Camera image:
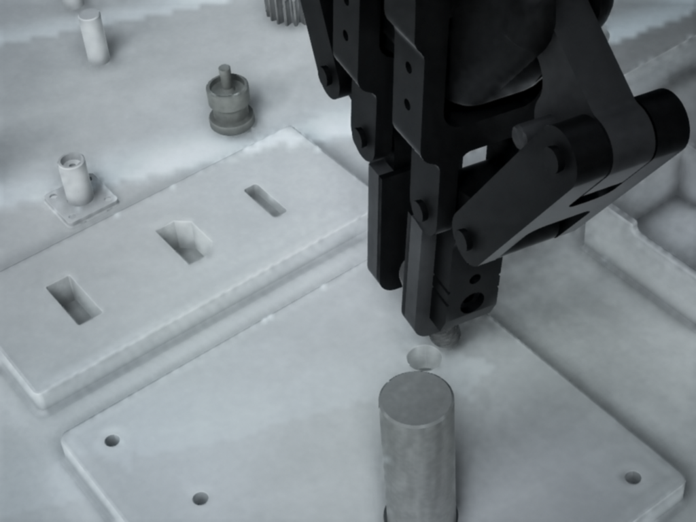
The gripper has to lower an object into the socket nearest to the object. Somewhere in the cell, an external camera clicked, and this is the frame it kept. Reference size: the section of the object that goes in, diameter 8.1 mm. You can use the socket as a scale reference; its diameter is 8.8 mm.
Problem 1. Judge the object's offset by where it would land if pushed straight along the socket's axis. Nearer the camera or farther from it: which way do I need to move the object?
Nearer the camera.
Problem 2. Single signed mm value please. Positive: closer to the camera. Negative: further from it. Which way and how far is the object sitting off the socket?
-5.6
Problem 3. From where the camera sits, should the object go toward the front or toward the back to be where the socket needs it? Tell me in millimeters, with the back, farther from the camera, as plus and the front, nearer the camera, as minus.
-5.6 mm
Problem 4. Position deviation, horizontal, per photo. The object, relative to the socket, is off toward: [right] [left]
Right
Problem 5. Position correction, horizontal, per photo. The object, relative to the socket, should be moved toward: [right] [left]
Left
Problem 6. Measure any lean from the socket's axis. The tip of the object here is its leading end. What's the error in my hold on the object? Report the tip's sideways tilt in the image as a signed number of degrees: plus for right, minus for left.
10°
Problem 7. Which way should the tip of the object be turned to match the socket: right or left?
Left
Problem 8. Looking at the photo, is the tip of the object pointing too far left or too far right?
It's pointing too far right.
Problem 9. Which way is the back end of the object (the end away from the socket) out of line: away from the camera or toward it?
Toward it
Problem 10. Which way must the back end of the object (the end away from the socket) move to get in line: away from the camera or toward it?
Away from the camera
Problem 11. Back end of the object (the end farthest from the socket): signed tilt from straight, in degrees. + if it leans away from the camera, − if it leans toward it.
-7°
